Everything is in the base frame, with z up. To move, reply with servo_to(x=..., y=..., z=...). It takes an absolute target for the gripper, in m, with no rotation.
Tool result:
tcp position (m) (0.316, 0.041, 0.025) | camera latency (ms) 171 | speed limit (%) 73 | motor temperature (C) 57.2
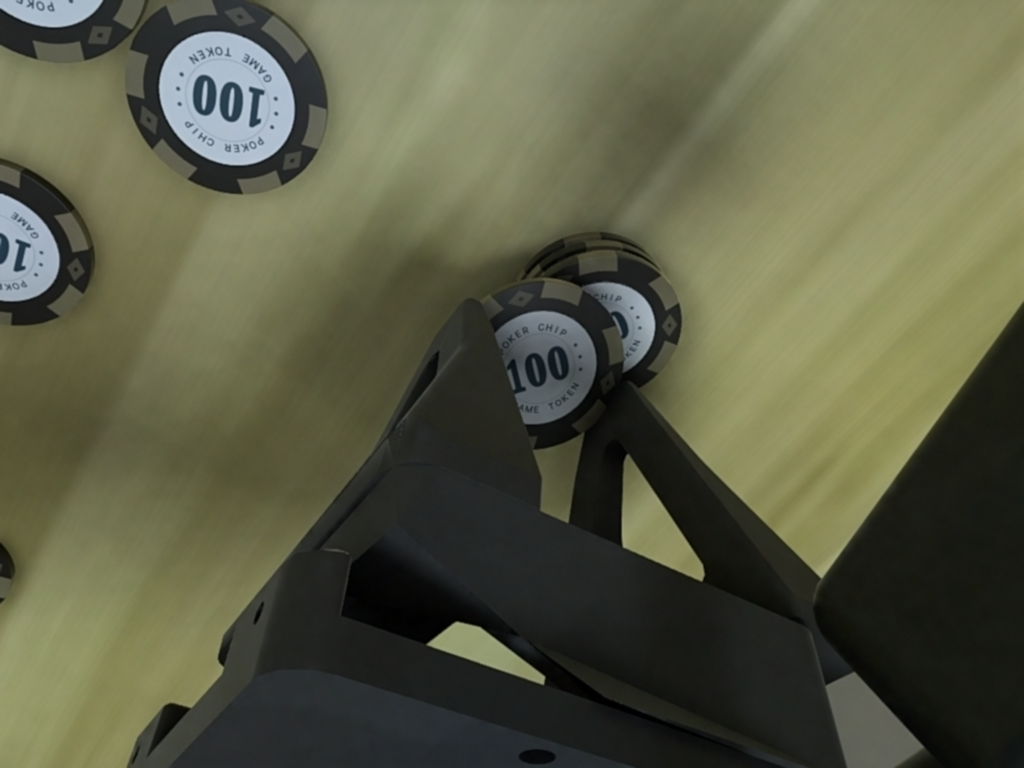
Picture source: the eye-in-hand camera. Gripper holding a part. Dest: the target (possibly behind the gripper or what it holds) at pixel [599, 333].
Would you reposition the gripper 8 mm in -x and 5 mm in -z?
servo_to(x=0.308, y=0.041, z=0.020)
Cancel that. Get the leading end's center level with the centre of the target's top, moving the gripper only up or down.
servo_to(x=0.316, y=0.041, z=0.013)
